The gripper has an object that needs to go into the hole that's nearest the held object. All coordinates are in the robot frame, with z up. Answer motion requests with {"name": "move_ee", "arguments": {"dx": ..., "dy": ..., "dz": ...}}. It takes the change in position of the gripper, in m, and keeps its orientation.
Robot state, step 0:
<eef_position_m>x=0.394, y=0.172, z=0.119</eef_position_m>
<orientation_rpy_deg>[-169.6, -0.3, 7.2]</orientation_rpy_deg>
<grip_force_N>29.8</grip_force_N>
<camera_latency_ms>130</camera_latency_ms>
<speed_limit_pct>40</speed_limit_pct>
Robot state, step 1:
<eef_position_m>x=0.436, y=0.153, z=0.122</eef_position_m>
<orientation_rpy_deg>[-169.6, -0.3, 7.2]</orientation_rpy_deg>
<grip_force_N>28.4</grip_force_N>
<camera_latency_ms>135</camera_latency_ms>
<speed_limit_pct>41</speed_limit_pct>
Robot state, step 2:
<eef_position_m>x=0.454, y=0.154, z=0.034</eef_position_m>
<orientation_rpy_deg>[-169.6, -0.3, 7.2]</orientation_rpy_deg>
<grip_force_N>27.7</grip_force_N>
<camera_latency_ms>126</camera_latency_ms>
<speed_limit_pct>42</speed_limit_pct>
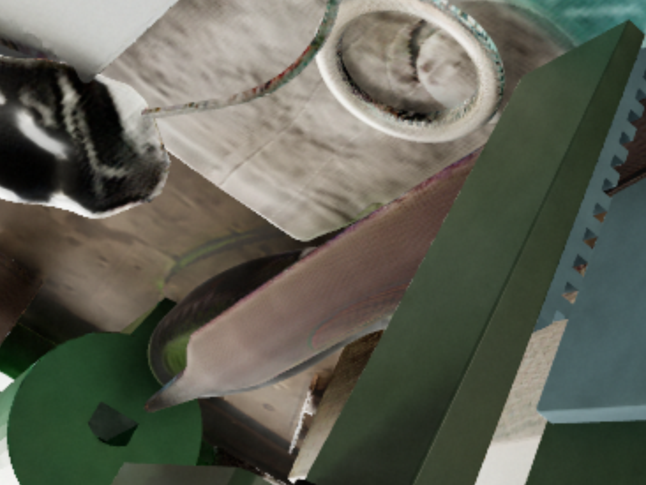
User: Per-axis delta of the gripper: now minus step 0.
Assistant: x=0.060, y=-0.018, z=-0.085
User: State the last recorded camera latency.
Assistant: 126 ms
